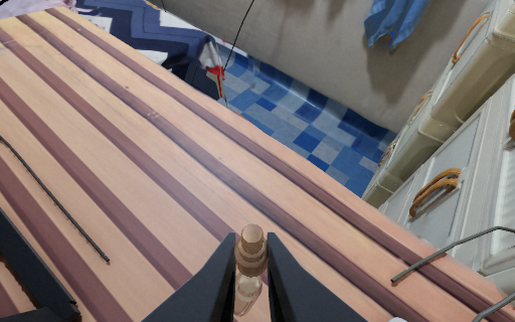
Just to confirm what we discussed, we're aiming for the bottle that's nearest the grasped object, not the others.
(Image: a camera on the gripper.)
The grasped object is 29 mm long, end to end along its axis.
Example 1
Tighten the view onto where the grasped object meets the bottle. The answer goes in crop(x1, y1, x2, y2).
crop(190, 212, 300, 322)
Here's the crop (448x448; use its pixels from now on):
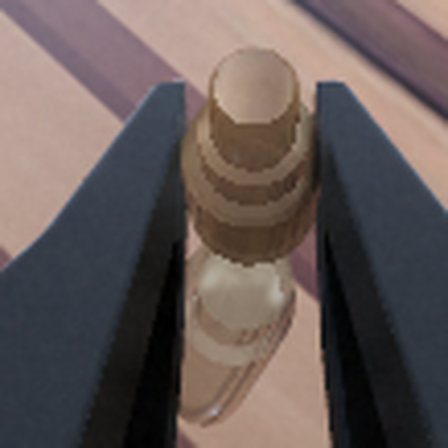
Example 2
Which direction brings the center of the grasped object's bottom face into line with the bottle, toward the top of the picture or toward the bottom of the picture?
down
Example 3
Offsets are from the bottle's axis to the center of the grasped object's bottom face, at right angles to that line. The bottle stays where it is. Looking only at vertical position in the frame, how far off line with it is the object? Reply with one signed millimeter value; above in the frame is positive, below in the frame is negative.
+7 mm
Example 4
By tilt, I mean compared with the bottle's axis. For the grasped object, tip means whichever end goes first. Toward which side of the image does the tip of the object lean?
Right
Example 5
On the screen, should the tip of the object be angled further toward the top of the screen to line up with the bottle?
Yes
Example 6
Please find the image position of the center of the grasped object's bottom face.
(252, 196)
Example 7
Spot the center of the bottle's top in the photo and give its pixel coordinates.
(244, 275)
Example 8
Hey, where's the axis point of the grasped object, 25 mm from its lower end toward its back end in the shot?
(253, 104)
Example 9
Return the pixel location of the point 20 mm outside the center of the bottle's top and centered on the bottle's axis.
(262, 225)
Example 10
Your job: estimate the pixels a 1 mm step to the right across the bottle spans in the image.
9.3
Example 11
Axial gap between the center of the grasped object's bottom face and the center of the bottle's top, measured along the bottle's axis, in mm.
Unclear from nearly end-on: about 0 to 10 mm. A look from the side would settle it.
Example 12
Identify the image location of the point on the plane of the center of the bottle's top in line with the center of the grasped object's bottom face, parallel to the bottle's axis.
(248, 211)
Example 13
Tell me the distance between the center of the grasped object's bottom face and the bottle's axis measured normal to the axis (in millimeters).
7 mm
